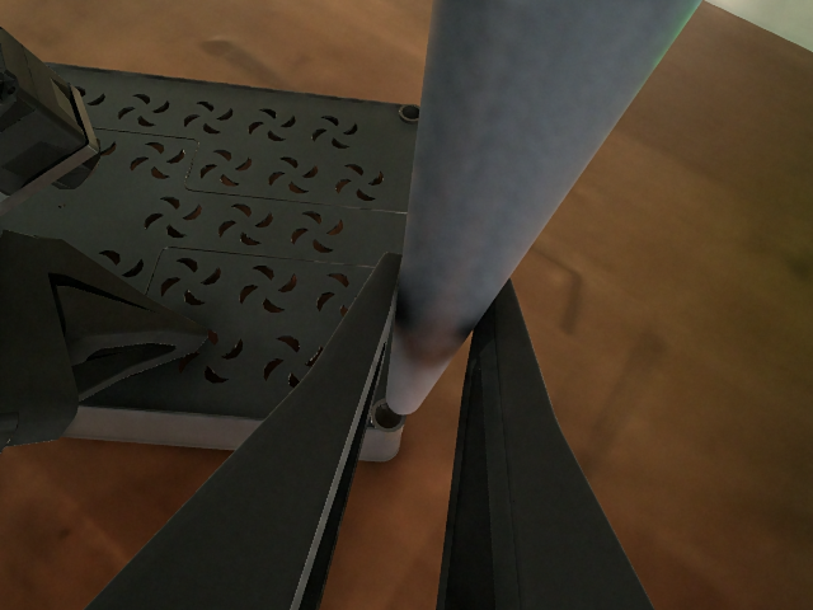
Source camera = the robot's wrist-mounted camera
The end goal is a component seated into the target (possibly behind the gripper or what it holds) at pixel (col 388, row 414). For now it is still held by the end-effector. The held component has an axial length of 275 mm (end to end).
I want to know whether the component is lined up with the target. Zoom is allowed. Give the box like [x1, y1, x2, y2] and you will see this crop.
[350, 320, 480, 450]
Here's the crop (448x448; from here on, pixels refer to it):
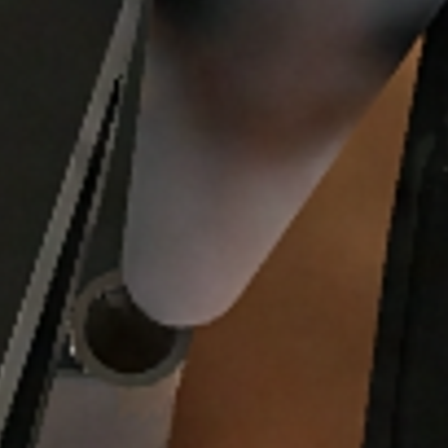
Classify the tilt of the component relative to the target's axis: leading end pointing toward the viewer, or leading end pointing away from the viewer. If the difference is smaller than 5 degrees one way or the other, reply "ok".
away
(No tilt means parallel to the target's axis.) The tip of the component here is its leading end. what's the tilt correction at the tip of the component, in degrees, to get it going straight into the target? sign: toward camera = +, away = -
+10.7°
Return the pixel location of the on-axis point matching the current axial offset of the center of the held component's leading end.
(133, 318)
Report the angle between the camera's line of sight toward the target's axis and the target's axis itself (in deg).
16.4 degrees
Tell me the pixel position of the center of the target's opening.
(131, 326)
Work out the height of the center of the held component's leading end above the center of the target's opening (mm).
3.9 mm
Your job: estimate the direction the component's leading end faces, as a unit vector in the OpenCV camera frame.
[-0.06, 0.31, 0.95]
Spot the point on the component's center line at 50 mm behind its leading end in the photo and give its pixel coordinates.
(200, 221)
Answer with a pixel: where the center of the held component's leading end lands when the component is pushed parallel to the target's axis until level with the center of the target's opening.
(175, 288)
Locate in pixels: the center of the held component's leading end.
(178, 279)
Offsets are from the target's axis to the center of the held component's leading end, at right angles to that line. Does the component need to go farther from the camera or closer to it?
Closer to the camera, by 6.7 mm.
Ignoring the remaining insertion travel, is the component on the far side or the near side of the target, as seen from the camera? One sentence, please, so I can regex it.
It is on the far side.
